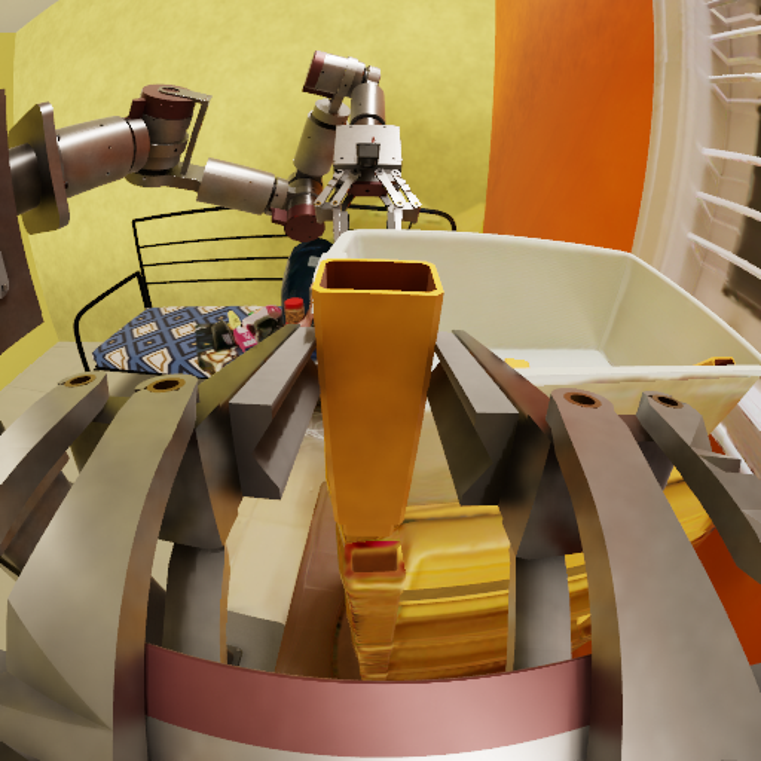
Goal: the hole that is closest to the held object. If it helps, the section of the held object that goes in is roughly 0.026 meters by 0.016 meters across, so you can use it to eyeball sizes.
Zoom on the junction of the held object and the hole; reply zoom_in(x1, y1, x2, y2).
zoom_in(200, 340, 510, 650)
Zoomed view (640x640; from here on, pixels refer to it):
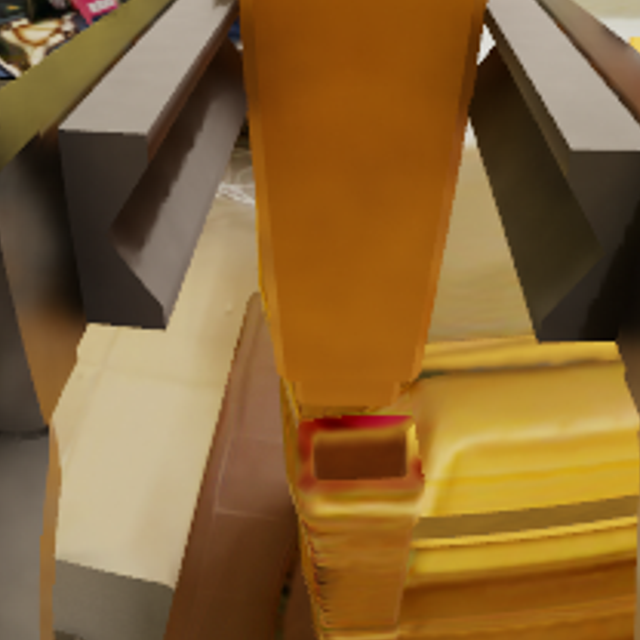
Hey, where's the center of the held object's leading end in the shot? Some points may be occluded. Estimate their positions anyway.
(347, 378)
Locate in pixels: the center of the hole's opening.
(359, 454)
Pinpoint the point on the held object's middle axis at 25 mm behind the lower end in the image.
(348, 331)
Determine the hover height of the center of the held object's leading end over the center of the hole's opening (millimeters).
30.1
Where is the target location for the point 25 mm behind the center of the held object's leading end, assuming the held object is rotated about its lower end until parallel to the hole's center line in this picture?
(346, 320)
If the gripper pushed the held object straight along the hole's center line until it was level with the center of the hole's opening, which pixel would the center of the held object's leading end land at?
(347, 434)
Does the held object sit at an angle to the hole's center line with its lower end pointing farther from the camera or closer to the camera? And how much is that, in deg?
7° farther
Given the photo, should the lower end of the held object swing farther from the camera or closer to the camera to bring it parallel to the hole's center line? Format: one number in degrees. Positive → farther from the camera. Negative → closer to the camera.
-7
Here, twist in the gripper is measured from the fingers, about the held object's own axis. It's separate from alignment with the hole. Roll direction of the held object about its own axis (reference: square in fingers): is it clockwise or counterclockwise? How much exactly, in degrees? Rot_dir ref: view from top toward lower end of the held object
1° counterclockwise
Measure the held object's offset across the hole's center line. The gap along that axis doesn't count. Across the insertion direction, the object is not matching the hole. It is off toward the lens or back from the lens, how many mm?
Back from the lens, 6.7 mm.
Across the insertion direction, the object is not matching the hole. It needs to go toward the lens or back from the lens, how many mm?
Toward the lens, 6.7 mm.
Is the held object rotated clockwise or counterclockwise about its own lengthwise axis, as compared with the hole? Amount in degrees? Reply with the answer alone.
2° clockwise
